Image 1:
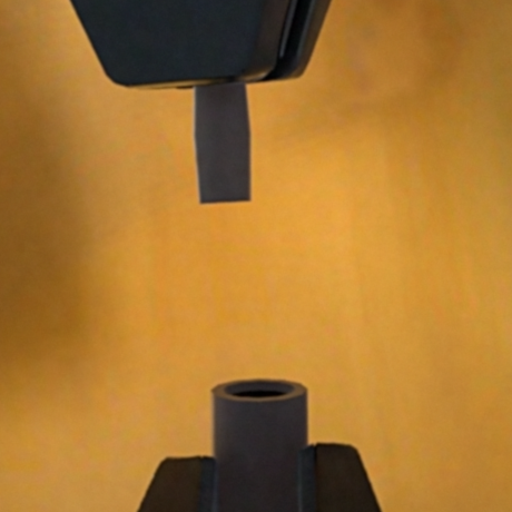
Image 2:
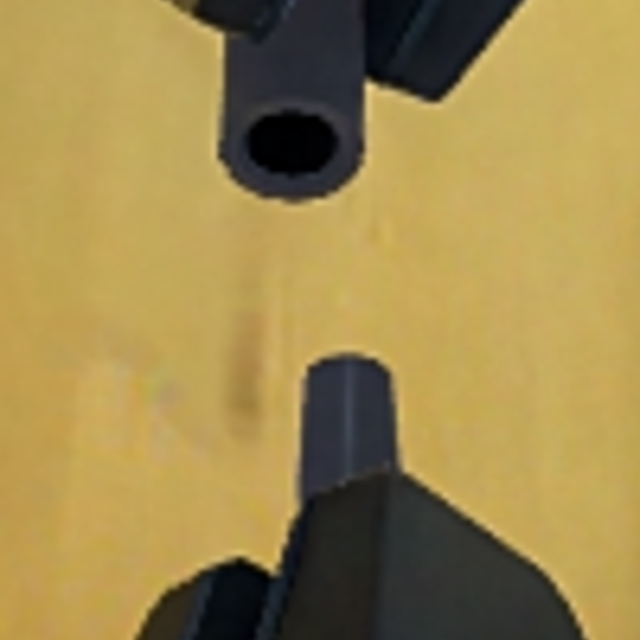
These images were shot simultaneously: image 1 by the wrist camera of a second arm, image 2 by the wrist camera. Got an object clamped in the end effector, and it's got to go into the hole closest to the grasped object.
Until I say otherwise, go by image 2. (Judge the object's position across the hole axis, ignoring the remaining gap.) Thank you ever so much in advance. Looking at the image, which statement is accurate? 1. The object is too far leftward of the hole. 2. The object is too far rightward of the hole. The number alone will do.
2
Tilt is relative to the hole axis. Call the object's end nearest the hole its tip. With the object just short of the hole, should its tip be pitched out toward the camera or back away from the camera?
Back away from the camera
